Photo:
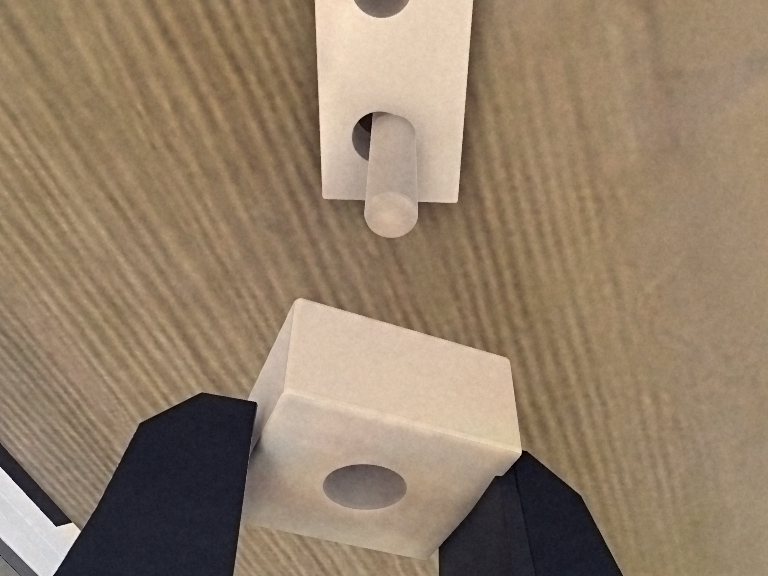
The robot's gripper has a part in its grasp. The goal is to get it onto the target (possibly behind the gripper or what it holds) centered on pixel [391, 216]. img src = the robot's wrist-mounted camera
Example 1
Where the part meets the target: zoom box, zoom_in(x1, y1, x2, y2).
zoom_in(160, 90, 610, 540)
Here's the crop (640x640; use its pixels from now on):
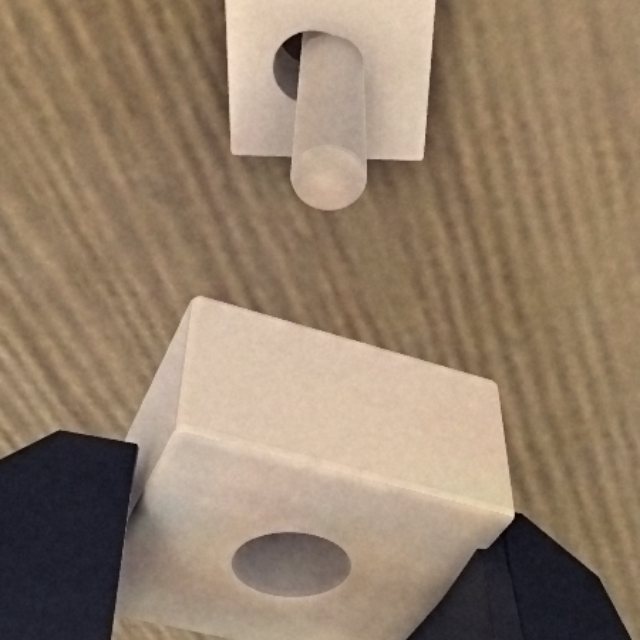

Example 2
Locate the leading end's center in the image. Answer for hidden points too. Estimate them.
(294, 430)

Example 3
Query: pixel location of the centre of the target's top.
(328, 180)

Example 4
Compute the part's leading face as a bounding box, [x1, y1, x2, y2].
[105, 289, 504, 541]

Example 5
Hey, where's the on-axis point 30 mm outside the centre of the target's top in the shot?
(325, 331)

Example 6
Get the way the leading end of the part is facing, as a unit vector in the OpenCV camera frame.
[0.01, -0.70, 0.72]

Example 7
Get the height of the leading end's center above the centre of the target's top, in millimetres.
36

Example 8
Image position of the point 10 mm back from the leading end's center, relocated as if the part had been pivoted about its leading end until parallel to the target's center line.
(290, 505)

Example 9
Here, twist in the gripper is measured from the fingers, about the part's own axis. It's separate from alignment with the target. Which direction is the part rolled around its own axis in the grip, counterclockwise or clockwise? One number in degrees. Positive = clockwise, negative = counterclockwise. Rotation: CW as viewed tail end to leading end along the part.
6

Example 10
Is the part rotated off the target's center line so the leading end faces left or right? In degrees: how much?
1° left

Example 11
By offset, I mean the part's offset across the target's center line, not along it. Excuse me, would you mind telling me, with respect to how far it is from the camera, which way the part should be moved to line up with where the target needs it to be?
Nearer the camera

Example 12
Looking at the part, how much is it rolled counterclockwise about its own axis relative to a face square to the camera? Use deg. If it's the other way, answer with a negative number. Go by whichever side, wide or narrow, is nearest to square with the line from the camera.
-20

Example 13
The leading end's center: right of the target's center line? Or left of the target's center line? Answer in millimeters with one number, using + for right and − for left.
-3

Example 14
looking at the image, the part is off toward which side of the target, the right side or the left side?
the left side

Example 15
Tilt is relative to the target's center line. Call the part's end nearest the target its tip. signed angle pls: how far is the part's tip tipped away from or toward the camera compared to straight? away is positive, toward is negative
-10°

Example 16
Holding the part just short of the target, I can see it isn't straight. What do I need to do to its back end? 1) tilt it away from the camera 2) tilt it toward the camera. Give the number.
2
